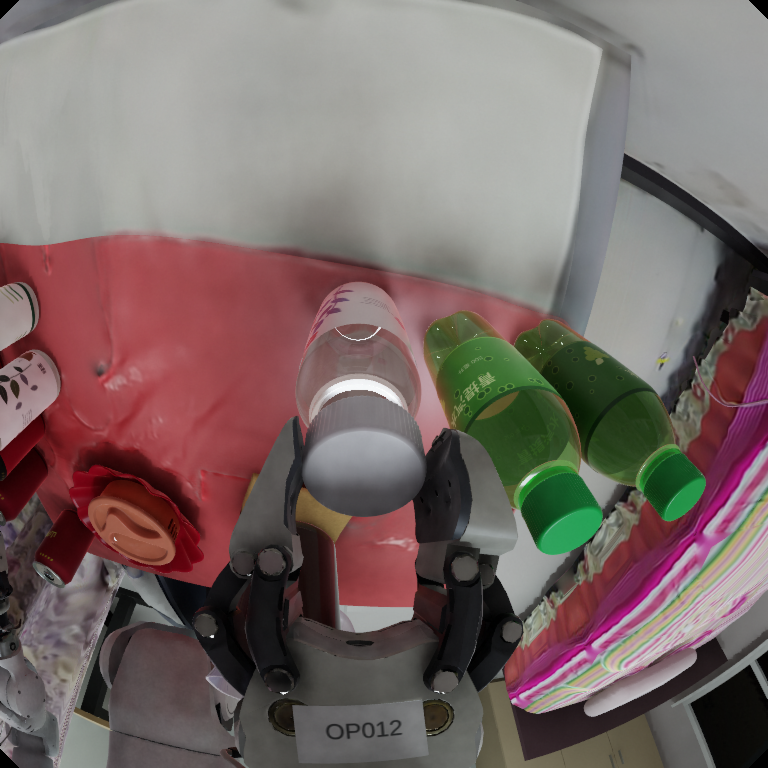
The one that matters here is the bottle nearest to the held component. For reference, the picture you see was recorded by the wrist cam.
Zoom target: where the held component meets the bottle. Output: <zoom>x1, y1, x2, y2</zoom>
<zoom>260, 320, 470, 530</zoom>
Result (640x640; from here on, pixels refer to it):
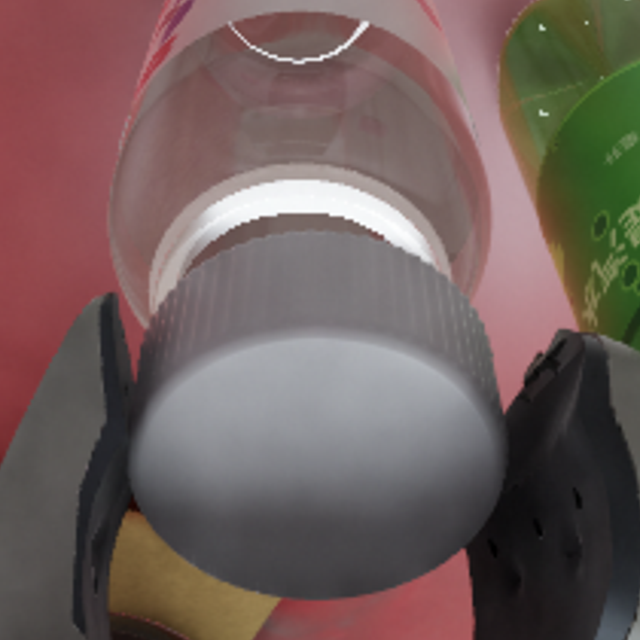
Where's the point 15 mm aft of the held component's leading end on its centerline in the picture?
[316, 466]
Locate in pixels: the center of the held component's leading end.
[316, 380]
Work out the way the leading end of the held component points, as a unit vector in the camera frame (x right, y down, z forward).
[-0.05, -0.48, 0.87]
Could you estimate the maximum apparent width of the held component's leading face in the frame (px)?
354 px
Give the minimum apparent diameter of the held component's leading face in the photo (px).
277 px
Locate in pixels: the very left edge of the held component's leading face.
[139, 380]
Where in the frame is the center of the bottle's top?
[301, 326]
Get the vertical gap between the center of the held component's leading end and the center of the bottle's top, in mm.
21.7 mm
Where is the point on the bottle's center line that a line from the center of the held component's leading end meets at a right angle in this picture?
[302, 425]
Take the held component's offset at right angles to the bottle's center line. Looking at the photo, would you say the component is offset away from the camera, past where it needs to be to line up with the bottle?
No
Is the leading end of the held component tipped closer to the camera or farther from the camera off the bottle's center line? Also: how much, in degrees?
Closer, 1 degree
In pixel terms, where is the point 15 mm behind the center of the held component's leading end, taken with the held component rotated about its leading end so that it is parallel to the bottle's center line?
[318, 463]
